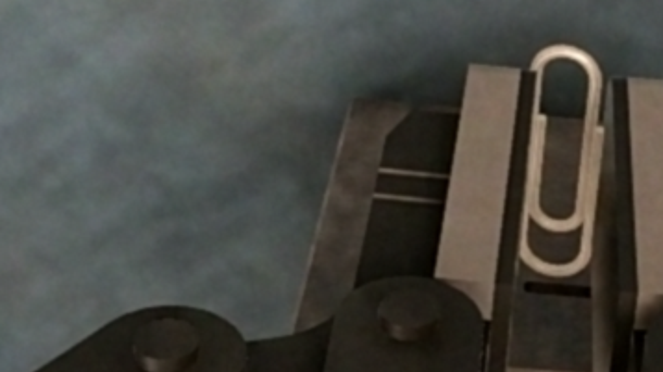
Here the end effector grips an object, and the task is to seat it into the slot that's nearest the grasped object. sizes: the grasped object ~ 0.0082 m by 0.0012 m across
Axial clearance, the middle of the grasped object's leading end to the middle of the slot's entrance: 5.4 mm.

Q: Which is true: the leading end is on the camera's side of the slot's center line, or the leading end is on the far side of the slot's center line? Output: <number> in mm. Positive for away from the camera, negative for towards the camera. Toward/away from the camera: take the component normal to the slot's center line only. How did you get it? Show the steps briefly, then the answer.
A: Leading end at [550, 274], slot at [565, 290]
Gap along the axis ≈ 5.4 mm
Pushed straight in, it lands at [546, 313]
Its miss has a component of 25.0 px towards the camera
Scale that way ≈ 5.72 px/mm
Offset = 25.0 / 5.72 = 4.4 mm
Answer: -4.4
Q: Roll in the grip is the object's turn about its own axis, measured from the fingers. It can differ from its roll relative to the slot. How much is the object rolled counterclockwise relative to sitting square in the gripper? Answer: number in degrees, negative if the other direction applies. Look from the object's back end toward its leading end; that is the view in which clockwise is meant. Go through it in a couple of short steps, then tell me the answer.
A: Across its leading end, its midline runs from [521, 268] to [579, 280]
Square in the fingers, that would run from [520, 271] to [580, 276]
So it's rolled about 12° clockwise
Answer: -12
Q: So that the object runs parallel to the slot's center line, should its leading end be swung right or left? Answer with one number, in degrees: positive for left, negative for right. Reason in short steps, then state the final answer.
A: Leading end at [550, 274]
20 mm back along its center line: [566, 119]
If it were straight, that would be at [565, 117]
The difference has a component of 1.3 px right
At about 9.95 px/mm, that's 1.3 / 9.95 = 0.1 mm
Its back end leans asin(0.1 / 20) = 0° that way
Answer: 0
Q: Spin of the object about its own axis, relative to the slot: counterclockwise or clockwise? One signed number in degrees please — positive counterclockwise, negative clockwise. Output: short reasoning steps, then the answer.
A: Across its leading end, its midline runs from [521, 268] to [579, 280]
Matched to the slot, that would run from [520, 271] to [579, 276]
So it's rolled about 10° clockwise
Answer: -10
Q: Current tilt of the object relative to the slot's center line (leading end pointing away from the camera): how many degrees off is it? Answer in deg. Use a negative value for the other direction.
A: 1
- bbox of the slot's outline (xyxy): [522, 280, 606, 299]
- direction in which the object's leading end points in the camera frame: [-0.14, 0.82, 0.55]
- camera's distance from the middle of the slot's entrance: 23.1 cm
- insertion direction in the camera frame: [-0.13, 0.83, 0.54]
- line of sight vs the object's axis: 52 degrees
